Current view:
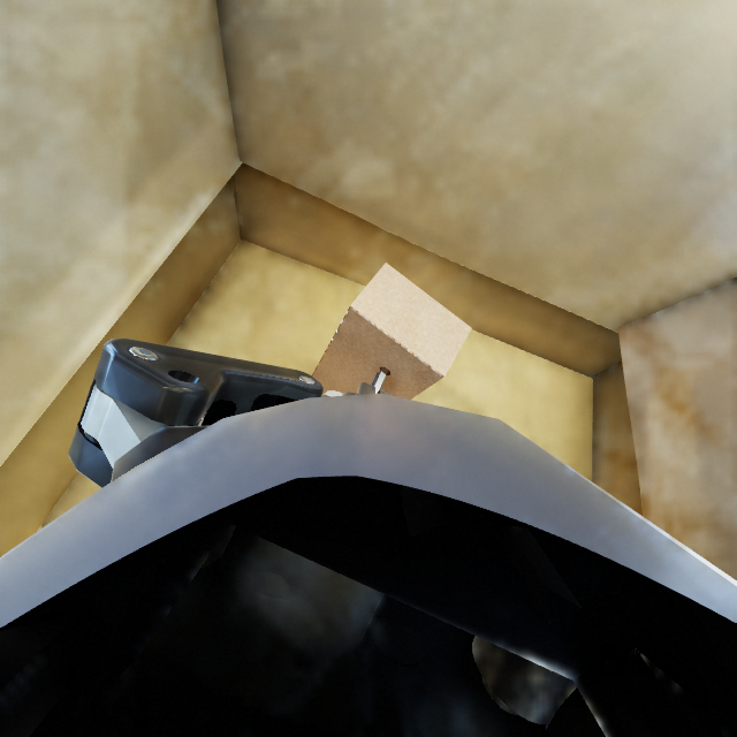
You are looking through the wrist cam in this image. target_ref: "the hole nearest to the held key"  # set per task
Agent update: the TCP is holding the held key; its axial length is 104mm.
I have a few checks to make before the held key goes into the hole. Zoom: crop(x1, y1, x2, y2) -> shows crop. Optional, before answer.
crop(320, 300, 440, 420)
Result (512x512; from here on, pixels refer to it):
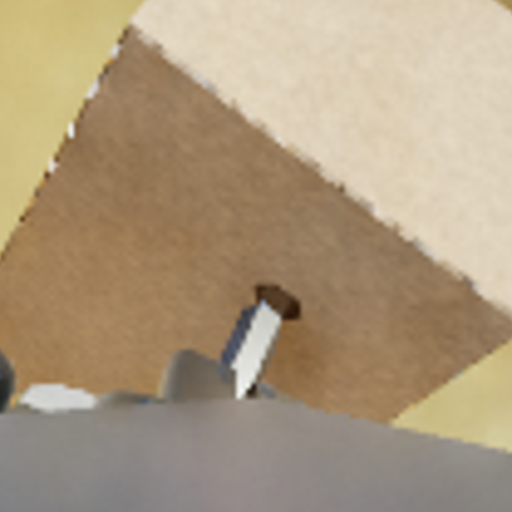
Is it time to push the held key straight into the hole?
No. Tilt the held key's tail end 8° left and 12° to the far side, pivoting on its leading end. Move the held key 1.6 mm to the far side. Then slide it straight in.
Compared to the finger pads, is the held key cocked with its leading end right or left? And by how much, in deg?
right, 3°
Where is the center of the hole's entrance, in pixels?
(277, 301)
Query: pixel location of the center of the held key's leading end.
(263, 318)
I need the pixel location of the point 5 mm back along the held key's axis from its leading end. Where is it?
(249, 349)
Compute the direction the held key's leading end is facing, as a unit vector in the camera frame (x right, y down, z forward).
[0.33, -0.68, 0.65]
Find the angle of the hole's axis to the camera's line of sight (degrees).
61°
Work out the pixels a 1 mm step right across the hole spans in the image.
8.4
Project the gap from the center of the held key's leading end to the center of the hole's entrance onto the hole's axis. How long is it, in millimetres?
3.9 mm
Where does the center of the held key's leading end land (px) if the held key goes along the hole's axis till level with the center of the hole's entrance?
(279, 294)
